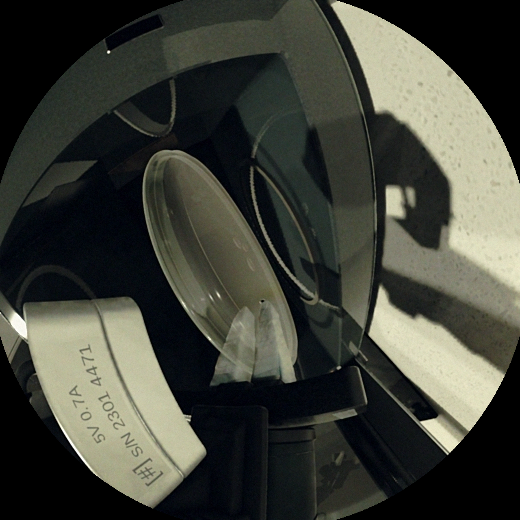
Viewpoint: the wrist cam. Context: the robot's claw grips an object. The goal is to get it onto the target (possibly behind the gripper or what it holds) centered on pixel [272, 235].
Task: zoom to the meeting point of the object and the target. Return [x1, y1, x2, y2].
[110, 90, 420, 400]
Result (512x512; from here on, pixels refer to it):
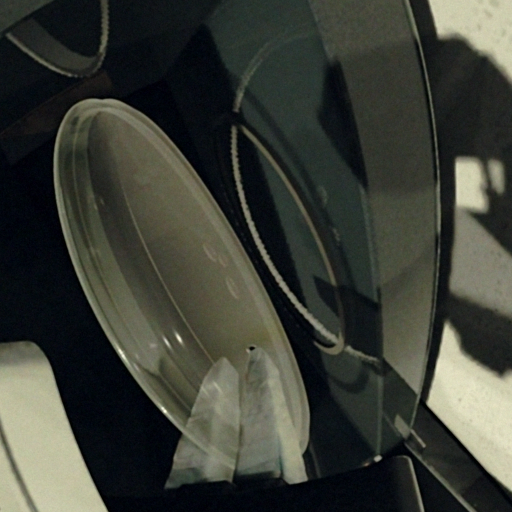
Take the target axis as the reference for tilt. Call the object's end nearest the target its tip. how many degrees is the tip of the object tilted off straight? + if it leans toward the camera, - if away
+14°
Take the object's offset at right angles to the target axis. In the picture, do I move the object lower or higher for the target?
Move it higher in the picture.
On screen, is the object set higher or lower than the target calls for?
lower
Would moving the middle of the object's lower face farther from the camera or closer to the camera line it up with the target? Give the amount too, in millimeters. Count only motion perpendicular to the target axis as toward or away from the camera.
Unclear from this view: somewhere between 12.0 mm closer and 3.0 mm farther. A closer look or another angle would help.
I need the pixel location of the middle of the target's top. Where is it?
(267,239)
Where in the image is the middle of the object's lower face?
(229,262)
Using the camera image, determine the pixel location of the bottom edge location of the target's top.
(322,350)
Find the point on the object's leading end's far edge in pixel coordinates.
(245,252)
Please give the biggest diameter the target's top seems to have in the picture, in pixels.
265 px
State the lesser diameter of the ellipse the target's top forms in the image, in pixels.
67 px
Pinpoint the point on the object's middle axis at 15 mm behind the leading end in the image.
(211,272)
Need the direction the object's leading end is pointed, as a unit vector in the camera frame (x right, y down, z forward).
[0.87, -0.47, -0.14]
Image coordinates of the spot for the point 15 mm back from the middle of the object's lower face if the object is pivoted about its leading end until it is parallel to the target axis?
(210,272)
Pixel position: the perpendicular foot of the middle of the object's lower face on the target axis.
(228,259)
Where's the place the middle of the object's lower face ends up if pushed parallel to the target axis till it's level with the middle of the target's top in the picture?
(268,242)
